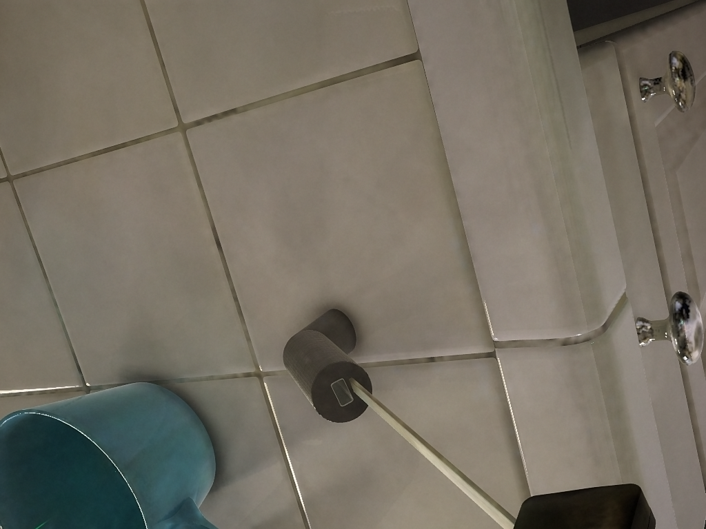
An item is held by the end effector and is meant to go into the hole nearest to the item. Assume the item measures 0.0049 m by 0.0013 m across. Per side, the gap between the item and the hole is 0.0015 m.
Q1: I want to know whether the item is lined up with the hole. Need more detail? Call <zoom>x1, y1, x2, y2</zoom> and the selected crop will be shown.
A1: <zoom>310, 320, 410, 420</zoom>
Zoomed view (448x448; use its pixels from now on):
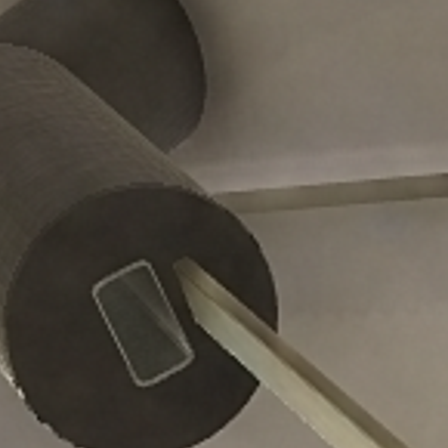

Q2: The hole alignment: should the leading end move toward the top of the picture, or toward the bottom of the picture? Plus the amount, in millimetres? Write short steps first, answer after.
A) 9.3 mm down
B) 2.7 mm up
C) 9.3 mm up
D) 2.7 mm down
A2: Leading end at (192, 289), hole at (143, 323)
Gap along the axis ≈ 1.7 mm
Pushed straight in, it lands at (187, 284)
Its miss has a component of 37.1 px toward the top of the picture
Scale that way ≈ 13.89 px/mm
Offset = 37.1 / 13.89 = 2.7 mm
Answer: D

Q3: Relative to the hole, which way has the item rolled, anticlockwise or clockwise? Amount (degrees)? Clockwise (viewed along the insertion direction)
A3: 3° clockwise

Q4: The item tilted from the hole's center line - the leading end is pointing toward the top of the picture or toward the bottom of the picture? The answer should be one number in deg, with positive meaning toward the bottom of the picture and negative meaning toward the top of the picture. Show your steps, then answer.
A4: Leading end at (192, 289)
30 mm back along its center line: (329, 411)
If it were straight, that would be at (300, 397)
The difference has a component of 15.6 px toward the bottom of the picture
At about 15.61 px/mm, that's 15.6 / 15.61 = 1.0 mm
Its back end leans asin(1.0 / 30) = 2° that way, so its leading end points toward the top of the picture
Answer: -2

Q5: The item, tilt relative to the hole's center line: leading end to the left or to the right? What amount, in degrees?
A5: 4° left

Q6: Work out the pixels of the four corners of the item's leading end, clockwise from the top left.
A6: (172, 263), (188, 255), (213, 316), (196, 324)

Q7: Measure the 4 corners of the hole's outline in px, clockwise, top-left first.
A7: (93, 290), (146, 262), (192, 357), (140, 385)

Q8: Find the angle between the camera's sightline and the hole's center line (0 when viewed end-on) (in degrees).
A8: 18

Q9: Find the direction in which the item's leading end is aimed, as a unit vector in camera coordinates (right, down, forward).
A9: [-0.29, -0.12, 0.95]
